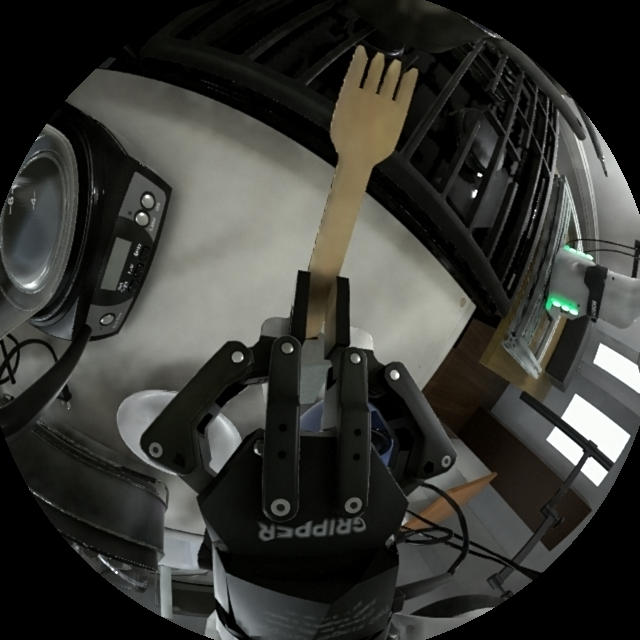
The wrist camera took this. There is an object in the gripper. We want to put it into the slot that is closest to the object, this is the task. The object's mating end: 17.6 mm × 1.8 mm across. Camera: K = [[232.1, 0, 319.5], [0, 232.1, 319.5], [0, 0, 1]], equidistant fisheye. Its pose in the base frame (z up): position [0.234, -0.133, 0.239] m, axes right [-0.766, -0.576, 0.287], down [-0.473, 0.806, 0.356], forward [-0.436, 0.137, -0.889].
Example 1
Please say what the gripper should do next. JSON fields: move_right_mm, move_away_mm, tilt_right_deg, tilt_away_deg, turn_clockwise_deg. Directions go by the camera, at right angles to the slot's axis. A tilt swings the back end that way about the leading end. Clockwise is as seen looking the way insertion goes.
{"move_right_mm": 0.0, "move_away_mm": -0.2, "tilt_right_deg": 1, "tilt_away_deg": 1, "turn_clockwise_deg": -3}
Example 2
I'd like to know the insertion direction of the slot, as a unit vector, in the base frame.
[-0.44, 0.80, -0.41]
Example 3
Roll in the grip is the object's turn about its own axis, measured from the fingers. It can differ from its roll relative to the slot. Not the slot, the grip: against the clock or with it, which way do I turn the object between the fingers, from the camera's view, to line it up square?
with
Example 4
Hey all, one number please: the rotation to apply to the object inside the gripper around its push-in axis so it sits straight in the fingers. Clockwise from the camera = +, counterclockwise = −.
9°
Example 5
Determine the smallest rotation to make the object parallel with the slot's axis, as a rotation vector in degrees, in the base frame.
[1, 0, -1]
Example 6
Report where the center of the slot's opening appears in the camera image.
[305, 338]
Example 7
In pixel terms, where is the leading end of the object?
[305, 337]
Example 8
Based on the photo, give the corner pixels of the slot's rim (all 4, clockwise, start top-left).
[291, 336], [318, 336], [318, 339], [292, 339]
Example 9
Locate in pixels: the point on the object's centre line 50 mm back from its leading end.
[323, 275]
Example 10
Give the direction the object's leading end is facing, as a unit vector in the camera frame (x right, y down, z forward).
[-0.23, 0.69, 0.68]
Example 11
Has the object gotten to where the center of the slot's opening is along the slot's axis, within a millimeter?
yes
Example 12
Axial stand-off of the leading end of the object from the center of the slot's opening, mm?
0.7 mm
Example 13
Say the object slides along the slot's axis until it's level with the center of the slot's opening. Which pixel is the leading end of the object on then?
[305, 338]
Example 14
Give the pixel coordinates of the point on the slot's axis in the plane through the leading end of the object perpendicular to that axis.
[305, 337]
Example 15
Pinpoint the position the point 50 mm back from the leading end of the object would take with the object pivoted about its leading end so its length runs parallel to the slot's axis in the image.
[324, 275]
